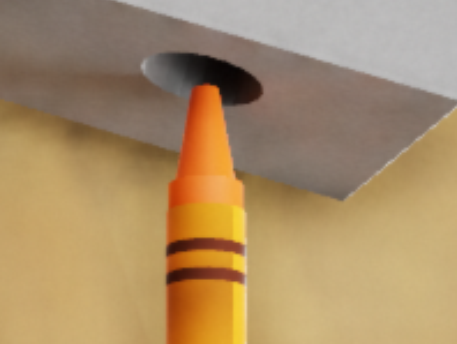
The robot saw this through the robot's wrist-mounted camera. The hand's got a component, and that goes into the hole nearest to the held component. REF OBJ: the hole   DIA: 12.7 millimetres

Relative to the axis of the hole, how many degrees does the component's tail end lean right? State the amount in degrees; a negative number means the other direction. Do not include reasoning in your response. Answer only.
14.1
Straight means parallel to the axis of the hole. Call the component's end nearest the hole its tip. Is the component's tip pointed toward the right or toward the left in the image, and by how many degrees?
Toward the left, 14.1°
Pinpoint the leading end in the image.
[204, 85]
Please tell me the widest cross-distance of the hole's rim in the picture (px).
125
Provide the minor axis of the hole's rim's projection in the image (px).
47
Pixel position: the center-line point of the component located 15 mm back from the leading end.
[205, 222]
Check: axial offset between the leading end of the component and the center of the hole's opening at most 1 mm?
yes
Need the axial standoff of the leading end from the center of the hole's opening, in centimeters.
0.00
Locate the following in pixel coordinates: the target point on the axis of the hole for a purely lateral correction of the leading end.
[201, 79]
